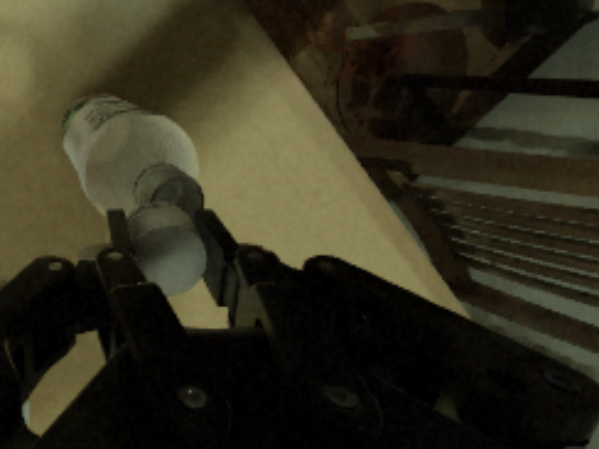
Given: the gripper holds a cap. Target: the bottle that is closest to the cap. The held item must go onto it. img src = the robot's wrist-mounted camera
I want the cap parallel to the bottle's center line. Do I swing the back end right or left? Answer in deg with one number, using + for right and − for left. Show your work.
Leading end at (156, 237)
20 mm back along its center line: (166, 258)
If it were straight, that would be at (173, 259)
The difference has a component of 7.4 px left
At about 2.54 px/mm, that's 7.4 / 2.54 = 2.9 mm
Its back end leans asin(2.9 / 20) = 8° that way, so its leading end points right
Answer: 8
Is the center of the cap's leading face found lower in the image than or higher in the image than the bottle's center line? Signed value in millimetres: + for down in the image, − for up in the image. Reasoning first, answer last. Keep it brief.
Leading end at (156, 237), bottle at (177, 205)
Gap along the axis ≈ 4.5 mm
Pushed straight on, it lands at (153, 233)
Its miss has a component of 27.0 px down in the image
Scale that way ≈ 2.15 px/mm
Offset = 27.0 / 2.15 = 12.6 mm
Answer: 12.6
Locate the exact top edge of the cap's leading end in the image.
(158, 201)
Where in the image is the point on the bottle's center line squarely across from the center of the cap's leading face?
(181, 208)
